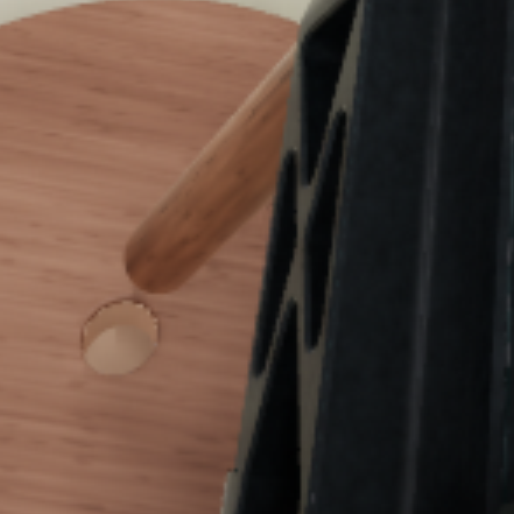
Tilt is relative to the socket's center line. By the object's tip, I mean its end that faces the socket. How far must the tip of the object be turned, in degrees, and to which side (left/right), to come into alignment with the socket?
14.9 degrees, right
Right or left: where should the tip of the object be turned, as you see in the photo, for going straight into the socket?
right
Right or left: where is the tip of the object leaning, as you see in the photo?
left
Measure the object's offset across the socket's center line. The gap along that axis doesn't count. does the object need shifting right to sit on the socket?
no
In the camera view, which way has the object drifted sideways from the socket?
To the right
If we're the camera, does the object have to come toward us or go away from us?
away from us
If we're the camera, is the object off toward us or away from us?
toward us
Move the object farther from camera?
Yes
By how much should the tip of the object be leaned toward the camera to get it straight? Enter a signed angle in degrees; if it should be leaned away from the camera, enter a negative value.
12.3°
